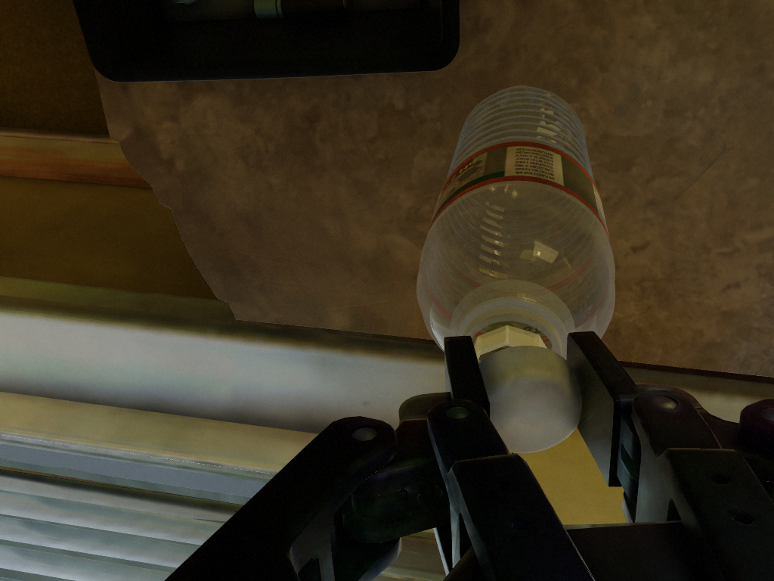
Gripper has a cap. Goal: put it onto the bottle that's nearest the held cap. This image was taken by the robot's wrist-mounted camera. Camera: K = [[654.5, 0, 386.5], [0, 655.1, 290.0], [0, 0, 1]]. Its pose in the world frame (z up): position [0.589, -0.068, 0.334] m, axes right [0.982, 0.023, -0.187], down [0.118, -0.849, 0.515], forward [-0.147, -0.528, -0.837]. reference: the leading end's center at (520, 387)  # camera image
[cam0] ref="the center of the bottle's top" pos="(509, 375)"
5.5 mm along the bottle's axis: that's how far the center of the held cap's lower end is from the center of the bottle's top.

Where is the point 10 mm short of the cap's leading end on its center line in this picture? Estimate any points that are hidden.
(527, 414)
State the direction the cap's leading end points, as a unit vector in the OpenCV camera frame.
[0.00, -0.54, 0.84]
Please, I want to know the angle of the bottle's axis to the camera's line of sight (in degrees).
38 degrees
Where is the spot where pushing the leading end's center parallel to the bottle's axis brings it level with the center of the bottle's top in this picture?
(520, 374)
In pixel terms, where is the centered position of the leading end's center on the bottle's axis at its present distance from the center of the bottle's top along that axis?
(508, 389)
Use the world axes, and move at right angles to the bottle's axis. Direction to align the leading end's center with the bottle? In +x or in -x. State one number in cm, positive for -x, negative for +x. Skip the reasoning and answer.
0.28
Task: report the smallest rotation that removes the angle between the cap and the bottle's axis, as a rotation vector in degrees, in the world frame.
[-1, -11, 0]
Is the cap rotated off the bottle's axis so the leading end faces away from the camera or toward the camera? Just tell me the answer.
Toward
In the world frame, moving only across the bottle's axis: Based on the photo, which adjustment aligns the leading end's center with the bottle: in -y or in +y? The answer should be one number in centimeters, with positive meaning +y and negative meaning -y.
-0.09
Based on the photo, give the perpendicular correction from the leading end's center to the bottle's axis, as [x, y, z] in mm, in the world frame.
[-2.8, -0.9, 0.0]
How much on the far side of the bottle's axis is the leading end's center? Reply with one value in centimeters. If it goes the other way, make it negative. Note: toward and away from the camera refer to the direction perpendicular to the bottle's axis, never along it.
-0.06
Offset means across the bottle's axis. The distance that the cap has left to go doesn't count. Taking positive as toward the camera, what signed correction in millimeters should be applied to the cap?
-0.6 mm
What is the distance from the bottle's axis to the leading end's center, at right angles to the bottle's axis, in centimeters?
0.29 cm
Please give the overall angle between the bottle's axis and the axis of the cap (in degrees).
11 degrees
